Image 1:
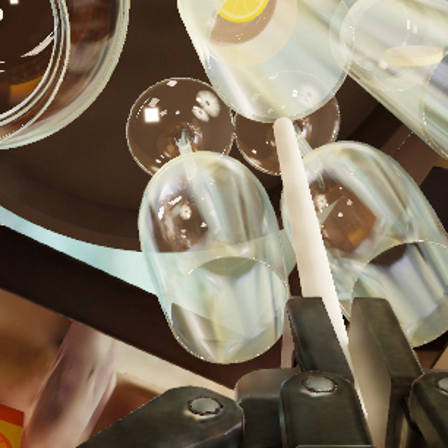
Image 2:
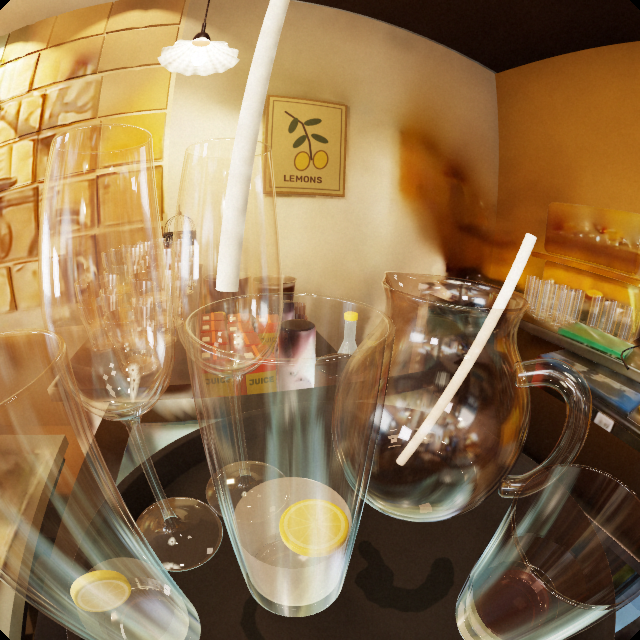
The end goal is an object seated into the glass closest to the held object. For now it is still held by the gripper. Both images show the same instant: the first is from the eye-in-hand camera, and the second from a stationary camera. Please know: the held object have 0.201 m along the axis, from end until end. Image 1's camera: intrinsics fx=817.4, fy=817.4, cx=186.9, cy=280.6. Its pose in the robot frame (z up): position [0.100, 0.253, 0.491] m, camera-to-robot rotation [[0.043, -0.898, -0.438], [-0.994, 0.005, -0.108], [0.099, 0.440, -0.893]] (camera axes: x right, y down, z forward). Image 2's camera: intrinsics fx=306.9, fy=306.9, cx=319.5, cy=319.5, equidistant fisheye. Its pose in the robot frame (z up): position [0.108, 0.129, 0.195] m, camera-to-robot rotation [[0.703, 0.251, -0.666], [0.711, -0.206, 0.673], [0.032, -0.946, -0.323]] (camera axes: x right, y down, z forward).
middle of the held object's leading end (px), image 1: (283, 126)
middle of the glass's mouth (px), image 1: (279, 48)
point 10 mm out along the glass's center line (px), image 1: (284, 53)
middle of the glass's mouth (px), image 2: (289, 317)
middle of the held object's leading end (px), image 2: (226, 290)
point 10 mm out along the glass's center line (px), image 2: (289, 282)
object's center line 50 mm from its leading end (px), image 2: (244, 150)
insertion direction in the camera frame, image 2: [-0.03, 0.95, 0.32]
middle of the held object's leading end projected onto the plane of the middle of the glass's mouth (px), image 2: (227, 298)
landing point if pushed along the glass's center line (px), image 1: (281, 124)
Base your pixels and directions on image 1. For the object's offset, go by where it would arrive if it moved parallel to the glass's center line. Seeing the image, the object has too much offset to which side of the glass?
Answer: The right
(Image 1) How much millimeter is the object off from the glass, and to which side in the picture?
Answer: 2 mm to the right
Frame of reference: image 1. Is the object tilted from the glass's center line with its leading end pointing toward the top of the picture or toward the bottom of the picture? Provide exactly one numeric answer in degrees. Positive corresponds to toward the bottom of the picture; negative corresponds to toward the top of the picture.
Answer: 0
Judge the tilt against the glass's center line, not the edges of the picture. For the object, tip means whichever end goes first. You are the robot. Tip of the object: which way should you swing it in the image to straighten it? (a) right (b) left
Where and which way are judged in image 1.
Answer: b
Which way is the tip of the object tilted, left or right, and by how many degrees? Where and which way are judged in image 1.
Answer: Right, 8 degrees
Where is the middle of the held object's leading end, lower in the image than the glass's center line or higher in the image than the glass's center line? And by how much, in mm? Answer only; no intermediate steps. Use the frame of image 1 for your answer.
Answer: lower, 31 mm
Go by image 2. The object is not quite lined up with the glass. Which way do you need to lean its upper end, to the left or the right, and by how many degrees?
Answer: To the left, 7°
